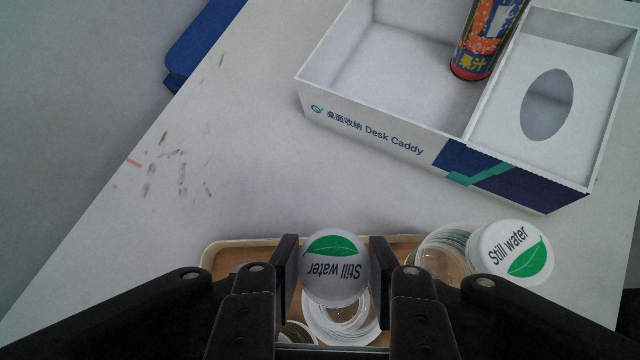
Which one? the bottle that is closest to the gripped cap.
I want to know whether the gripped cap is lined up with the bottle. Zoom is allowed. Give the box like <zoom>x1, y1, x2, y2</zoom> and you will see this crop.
<zoom>260, 160, 460, 360</zoom>
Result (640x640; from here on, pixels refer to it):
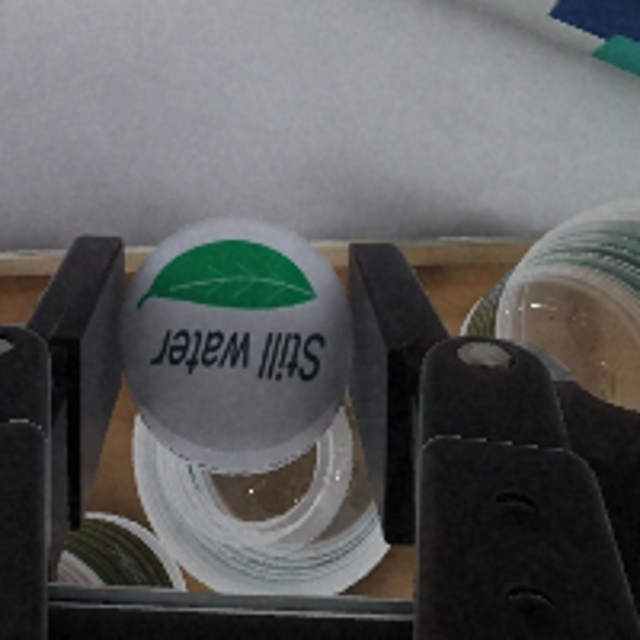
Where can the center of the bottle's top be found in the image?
x=242, y=448
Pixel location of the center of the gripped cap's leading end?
x=236, y=354
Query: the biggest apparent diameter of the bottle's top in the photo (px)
190 px
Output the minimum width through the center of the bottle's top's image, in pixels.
173 px
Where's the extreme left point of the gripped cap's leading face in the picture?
x=125, y=353
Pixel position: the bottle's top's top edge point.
x=240, y=356
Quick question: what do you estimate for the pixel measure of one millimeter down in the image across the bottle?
7.4
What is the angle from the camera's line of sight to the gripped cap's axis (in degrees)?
14 degrees
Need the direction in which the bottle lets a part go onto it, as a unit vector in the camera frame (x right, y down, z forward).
[0.14, 0.37, 0.92]
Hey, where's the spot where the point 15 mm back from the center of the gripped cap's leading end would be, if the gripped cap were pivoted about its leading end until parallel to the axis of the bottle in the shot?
x=225, y=345
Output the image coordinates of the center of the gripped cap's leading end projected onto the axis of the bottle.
x=239, y=448
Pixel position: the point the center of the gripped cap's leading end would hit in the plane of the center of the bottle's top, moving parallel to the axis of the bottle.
x=239, y=357
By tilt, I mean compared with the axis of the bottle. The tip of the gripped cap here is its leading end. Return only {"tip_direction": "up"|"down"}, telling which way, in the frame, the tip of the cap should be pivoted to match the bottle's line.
{"tip_direction": "up"}
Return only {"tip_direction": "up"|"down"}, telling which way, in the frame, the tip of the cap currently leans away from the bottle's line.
{"tip_direction": "down"}
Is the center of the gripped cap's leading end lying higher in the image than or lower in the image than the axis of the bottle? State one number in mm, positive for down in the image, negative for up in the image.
-12.7
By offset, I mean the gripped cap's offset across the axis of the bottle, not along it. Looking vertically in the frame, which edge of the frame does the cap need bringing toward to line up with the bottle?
The bottom edge
